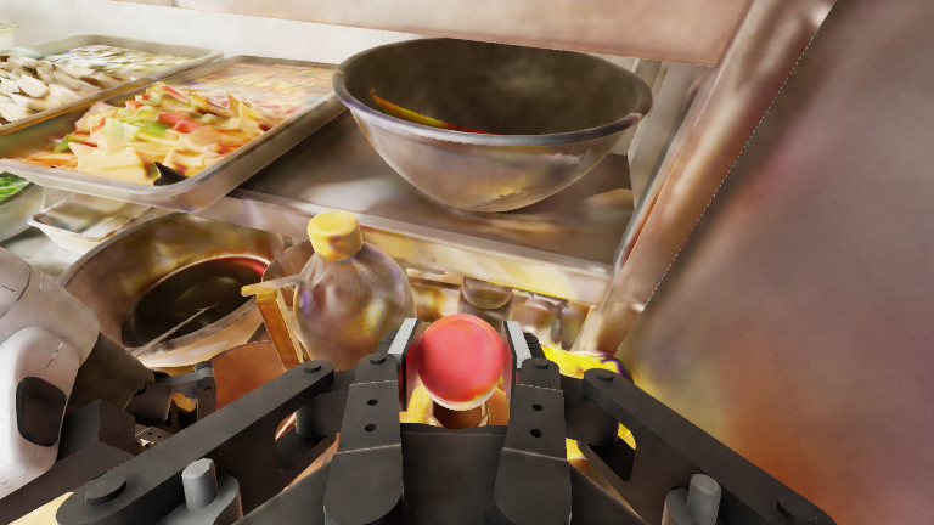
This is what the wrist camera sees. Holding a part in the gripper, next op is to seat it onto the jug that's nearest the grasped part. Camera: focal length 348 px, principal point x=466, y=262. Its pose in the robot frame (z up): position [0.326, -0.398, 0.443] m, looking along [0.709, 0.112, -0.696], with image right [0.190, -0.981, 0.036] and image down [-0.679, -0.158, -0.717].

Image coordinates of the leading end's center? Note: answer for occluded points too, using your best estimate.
x=460, y=367
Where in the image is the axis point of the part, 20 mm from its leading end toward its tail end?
x=460, y=354
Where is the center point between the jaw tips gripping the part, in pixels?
x=461, y=345
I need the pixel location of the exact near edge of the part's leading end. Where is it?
x=458, y=410
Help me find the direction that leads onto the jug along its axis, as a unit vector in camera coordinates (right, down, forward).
[-0.04, 0.72, 0.70]
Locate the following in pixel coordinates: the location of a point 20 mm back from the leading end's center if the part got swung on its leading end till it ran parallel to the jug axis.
x=461, y=342
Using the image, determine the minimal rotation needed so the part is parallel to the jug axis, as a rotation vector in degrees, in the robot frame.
[-2, 15, 0]
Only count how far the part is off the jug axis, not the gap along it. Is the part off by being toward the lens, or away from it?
Away from the lens, 5.3 mm.
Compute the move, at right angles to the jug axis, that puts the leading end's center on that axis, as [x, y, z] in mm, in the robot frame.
[-5.2, -0.7, 0.0]
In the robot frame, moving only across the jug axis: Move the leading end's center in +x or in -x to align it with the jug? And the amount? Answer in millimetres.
-x, 5.2 mm
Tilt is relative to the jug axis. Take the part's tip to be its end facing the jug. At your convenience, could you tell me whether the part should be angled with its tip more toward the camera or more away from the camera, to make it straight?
Toward
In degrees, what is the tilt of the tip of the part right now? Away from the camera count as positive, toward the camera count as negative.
+15°
